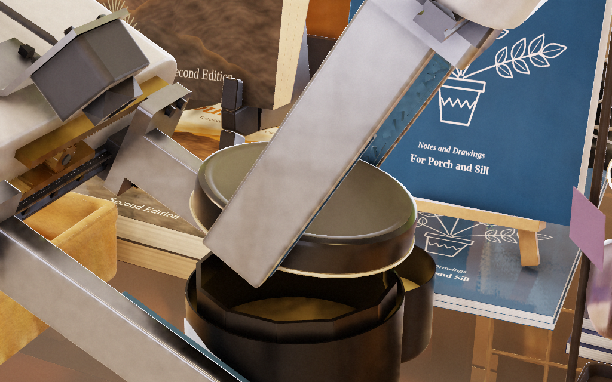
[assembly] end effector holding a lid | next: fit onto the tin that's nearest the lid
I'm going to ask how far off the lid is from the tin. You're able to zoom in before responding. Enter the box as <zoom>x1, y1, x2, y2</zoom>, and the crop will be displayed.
<zoom>90, 32, 440, 382</zoom>
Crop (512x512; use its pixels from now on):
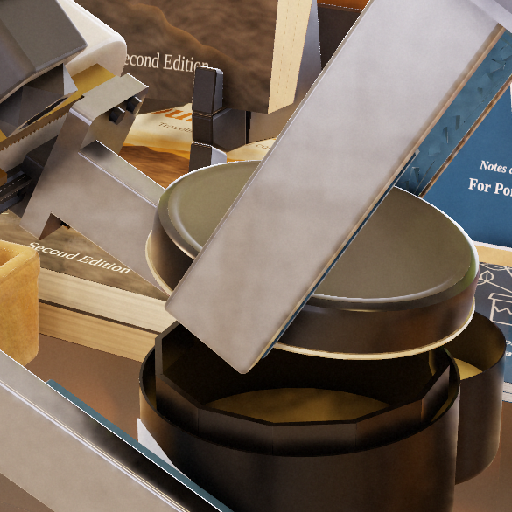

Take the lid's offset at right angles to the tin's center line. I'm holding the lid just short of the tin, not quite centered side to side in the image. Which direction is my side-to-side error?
Rightward.

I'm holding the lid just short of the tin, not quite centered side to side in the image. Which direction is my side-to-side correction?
Leftward.

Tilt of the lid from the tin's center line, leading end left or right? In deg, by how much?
Left, 9.4 deg

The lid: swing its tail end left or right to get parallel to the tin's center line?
Left

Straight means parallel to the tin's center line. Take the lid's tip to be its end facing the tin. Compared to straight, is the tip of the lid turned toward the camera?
No

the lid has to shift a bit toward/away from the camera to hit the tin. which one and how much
toward, 11.0 mm

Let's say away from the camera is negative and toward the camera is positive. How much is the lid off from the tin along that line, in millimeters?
-11.0 mm
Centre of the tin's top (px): (299, 350)
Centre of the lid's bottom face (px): (311, 272)
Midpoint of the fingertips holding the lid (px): (296, 258)
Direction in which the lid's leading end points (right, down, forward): [-0.18, 0.89, 0.43]
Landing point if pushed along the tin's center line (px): (310, 325)
